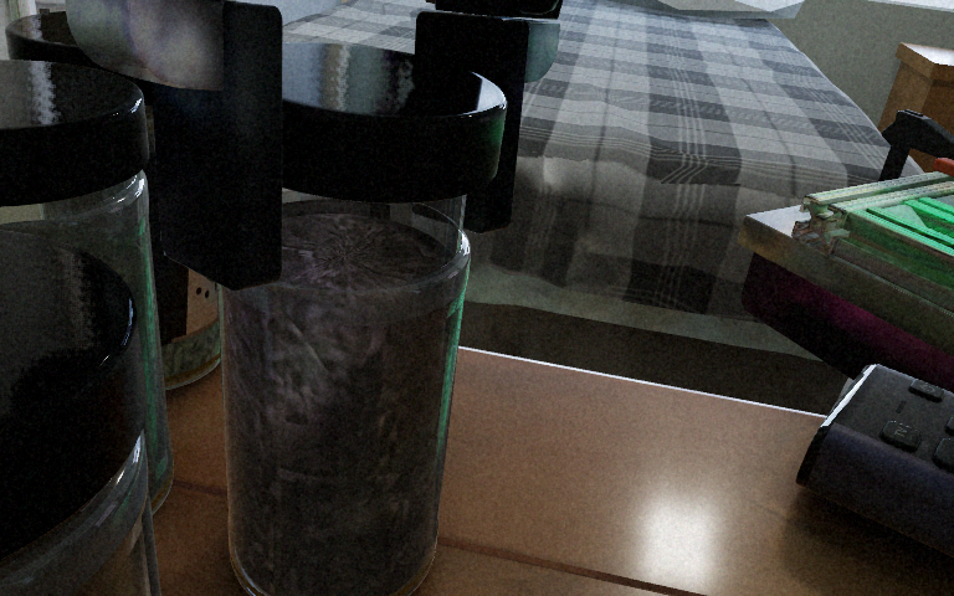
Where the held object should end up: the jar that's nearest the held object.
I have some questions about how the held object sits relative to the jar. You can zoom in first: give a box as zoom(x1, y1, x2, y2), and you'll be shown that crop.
zoom(110, 0, 590, 480)
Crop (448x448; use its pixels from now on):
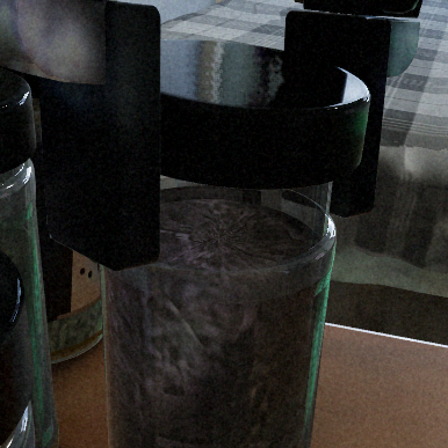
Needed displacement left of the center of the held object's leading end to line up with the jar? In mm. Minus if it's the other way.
2
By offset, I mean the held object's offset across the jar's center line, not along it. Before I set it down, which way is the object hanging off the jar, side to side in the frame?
Right
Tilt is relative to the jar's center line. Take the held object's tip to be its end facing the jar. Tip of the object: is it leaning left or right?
Left.
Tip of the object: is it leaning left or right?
Left.
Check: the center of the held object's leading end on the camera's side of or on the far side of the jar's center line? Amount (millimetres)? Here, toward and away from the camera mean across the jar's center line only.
1 mm to the camera's side
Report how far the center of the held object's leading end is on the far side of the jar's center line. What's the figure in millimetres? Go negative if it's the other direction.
-1
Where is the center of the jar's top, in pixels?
x=219, y=215
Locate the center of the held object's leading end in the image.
x=233, y=139
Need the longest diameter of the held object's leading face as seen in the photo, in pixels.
266
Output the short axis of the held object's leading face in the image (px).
85
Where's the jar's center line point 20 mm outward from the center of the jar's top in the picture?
x=223, y=108
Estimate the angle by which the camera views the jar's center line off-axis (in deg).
66
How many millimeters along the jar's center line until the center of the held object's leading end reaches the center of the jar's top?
15 mm
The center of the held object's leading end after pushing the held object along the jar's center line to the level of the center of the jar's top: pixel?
x=229, y=217
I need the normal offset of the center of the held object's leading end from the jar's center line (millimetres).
2
